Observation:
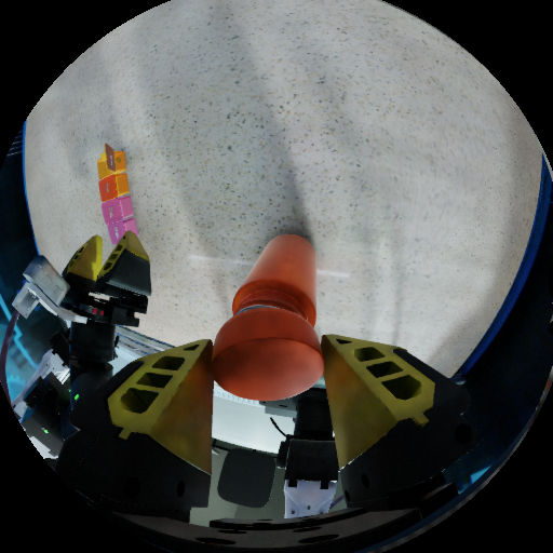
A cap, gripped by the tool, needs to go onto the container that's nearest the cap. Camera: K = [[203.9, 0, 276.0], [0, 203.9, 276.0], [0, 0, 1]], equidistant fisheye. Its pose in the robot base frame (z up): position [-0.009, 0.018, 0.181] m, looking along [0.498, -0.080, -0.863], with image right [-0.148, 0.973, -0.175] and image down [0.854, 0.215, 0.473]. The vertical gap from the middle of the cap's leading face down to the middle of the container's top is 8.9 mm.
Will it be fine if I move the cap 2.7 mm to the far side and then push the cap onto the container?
No. Swing the cap's rear end 14° left and 3° to the far side, pivoting on its leading end. Then make that move, and guide it straight on.

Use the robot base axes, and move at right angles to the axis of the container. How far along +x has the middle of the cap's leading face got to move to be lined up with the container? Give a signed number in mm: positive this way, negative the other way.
2.6

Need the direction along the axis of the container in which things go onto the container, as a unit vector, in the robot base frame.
[0.00, 0.00, -1.00]

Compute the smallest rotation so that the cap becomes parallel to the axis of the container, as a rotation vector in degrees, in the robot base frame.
[14, 2, 0]

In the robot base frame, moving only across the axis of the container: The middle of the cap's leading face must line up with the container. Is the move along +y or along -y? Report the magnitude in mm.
-y, 1.5 mm
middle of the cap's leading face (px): [266, 346]
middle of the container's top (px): [266, 336]
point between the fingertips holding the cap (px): [266, 347]
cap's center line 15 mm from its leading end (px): [268, 370]
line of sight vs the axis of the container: 47°
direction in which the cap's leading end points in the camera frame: [-0.08, -0.48, 0.88]
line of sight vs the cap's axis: 48°
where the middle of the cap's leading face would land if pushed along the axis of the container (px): [270, 334]
